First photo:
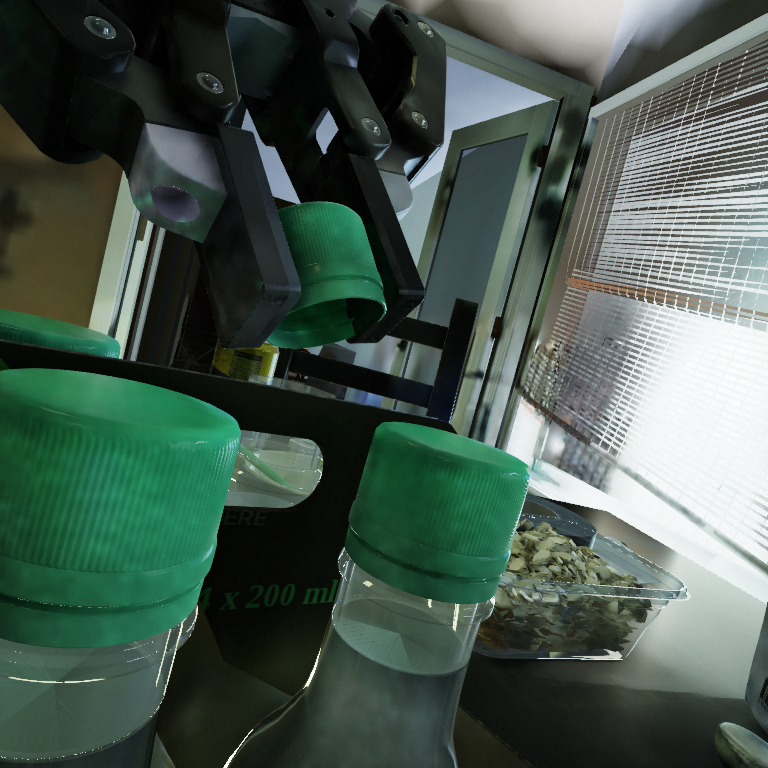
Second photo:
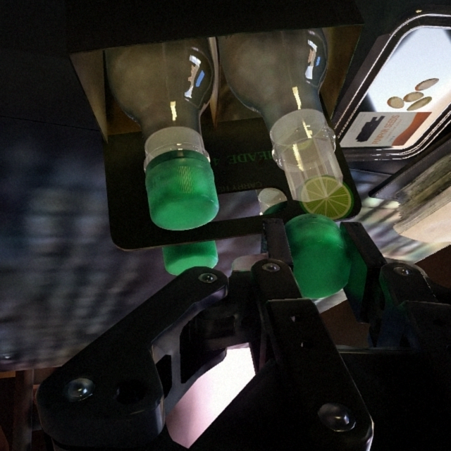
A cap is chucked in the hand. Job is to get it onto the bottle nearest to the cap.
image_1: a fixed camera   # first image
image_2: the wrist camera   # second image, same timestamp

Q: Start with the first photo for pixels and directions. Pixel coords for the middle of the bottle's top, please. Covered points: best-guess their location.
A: (293, 386)
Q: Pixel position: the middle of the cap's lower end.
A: (326, 324)
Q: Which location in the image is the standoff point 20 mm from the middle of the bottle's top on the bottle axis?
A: (316, 300)
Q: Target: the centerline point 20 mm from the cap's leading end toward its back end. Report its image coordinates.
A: (303, 237)
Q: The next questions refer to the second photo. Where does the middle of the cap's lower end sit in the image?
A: (309, 241)
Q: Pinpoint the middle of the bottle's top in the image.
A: (317, 188)
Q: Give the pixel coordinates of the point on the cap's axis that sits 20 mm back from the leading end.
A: (317, 271)
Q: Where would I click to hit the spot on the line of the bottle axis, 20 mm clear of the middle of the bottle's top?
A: (332, 234)
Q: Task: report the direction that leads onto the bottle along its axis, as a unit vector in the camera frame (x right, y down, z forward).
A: [-0.18, -0.88, 0.44]
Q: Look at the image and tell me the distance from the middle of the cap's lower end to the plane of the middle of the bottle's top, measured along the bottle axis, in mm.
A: 15.5 mm
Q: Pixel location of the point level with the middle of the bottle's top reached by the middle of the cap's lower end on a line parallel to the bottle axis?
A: (298, 207)
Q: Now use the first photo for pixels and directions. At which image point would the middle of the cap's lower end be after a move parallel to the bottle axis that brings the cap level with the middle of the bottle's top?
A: (306, 398)
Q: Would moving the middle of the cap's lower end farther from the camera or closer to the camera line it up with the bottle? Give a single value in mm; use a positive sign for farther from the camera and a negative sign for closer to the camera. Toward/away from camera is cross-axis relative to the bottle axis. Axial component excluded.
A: 14.2
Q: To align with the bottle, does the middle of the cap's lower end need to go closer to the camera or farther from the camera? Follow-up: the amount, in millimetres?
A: Farther, 14.2 mm
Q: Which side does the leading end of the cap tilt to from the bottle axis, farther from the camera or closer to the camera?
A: Closer
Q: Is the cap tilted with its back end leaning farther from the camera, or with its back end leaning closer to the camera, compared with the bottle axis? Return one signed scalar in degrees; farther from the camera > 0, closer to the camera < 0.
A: 24
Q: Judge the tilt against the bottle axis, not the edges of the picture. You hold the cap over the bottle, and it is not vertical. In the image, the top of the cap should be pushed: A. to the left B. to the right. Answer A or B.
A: B
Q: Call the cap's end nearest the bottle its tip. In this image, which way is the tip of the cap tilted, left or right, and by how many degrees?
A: Right, 27 degrees
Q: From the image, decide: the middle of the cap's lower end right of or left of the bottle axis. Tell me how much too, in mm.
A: Right, 3.3 mm
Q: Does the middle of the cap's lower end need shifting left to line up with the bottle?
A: Yes
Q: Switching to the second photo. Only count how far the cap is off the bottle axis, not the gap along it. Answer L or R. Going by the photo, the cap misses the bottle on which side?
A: L
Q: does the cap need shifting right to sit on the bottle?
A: yes
